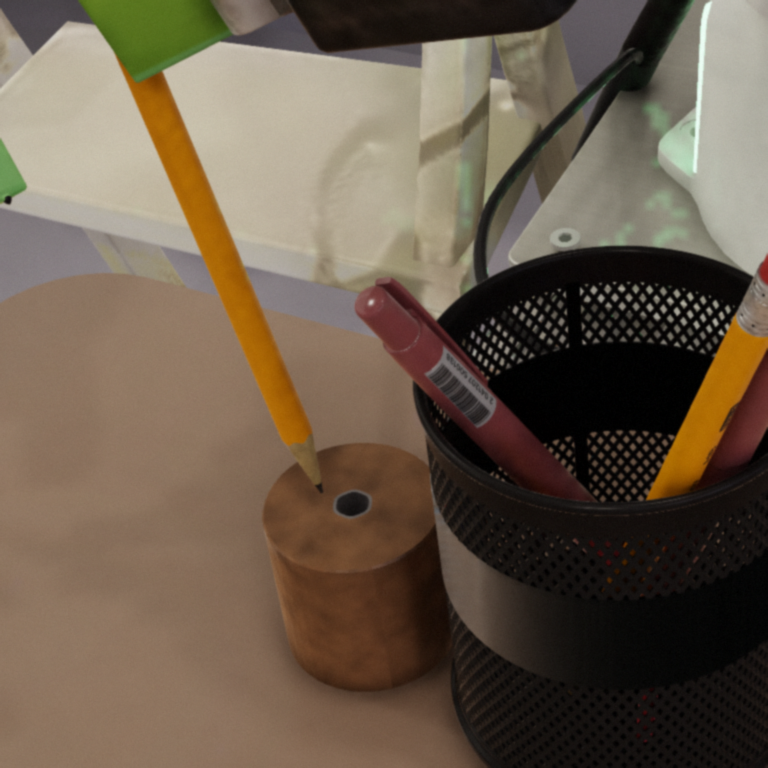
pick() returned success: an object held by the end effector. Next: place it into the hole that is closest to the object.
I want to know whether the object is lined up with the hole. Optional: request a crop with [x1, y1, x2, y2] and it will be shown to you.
[260, 400, 410, 550]
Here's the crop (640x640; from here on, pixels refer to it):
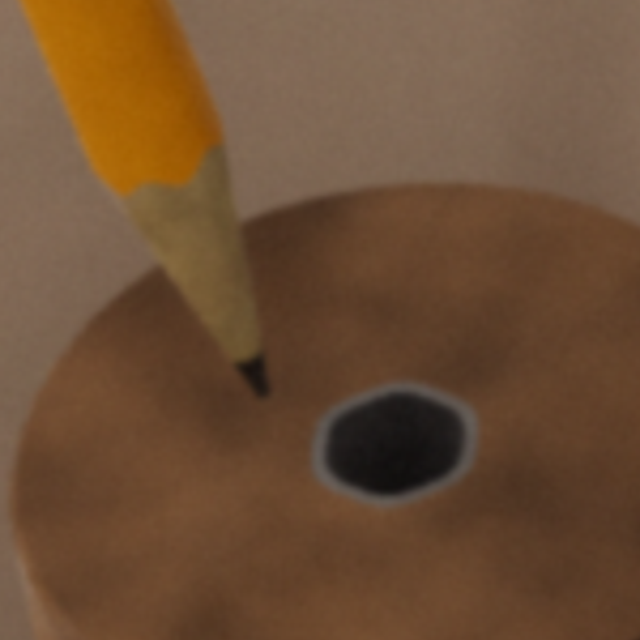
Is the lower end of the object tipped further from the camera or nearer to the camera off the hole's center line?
Nearer
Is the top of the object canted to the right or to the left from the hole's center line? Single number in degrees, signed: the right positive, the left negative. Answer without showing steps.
-10
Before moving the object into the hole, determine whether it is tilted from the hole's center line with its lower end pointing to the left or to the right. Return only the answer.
Right
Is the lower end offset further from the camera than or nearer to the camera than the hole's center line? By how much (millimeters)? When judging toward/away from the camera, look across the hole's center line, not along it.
Further, 2.4 mm
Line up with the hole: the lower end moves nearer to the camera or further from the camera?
Nearer
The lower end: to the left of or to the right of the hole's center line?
Left
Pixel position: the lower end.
(264, 395)
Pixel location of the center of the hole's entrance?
(394, 443)
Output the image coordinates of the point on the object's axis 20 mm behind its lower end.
(148, 122)
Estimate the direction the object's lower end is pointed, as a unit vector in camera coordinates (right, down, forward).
[0.29, 0.77, 0.57]
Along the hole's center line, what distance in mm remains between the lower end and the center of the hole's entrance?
3.0 mm
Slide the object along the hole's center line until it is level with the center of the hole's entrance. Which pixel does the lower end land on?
(271, 435)
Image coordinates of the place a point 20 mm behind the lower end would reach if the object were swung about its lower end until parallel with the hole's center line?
(214, 128)
